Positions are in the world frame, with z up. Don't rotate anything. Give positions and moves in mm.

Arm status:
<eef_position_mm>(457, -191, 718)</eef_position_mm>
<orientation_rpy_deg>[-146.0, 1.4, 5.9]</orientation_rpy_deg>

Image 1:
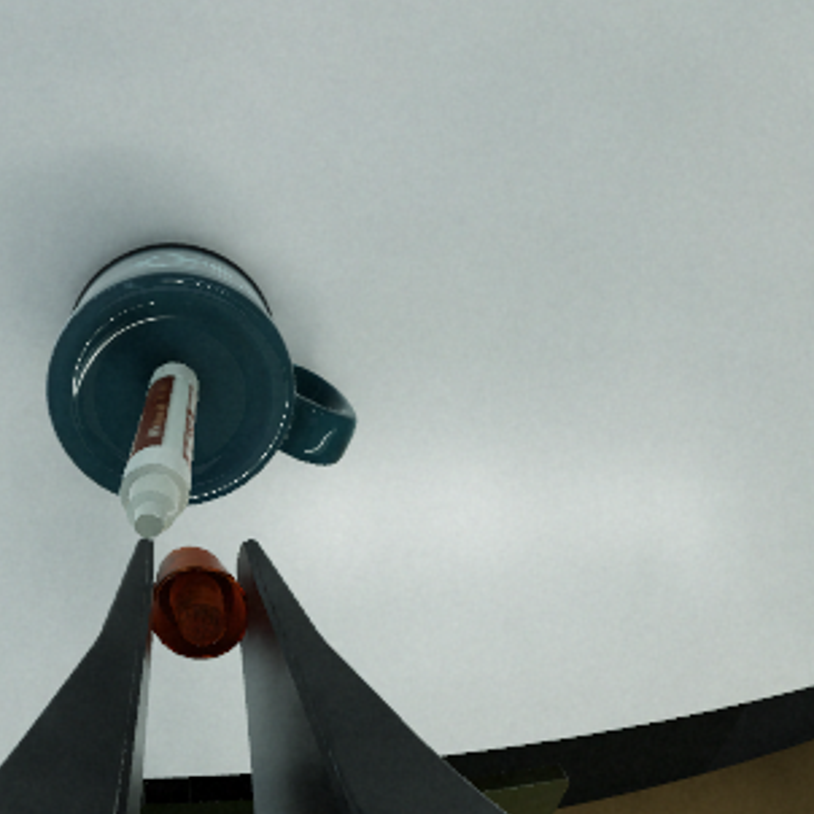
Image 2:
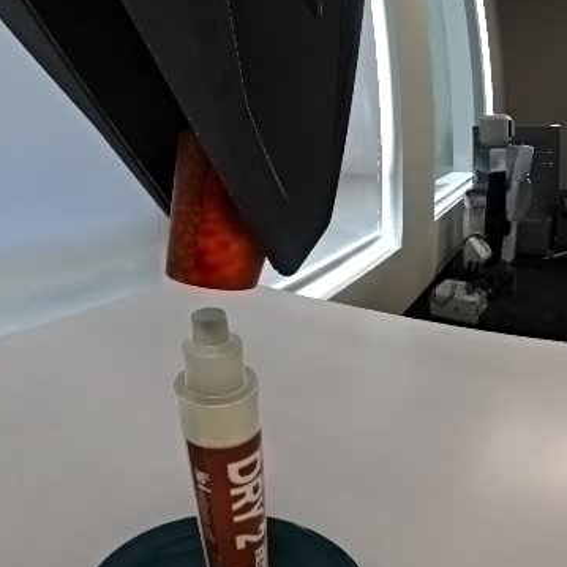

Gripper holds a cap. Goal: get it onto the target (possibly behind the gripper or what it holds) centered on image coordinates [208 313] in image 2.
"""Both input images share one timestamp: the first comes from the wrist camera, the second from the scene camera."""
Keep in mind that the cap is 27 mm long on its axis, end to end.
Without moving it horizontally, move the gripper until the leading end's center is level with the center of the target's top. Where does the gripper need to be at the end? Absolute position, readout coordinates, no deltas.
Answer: (457, -191, 707)
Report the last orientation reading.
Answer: [-146.0, 1.4, 5.9]
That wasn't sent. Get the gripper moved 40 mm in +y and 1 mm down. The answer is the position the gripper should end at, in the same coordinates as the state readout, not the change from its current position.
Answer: (457, -151, 717)
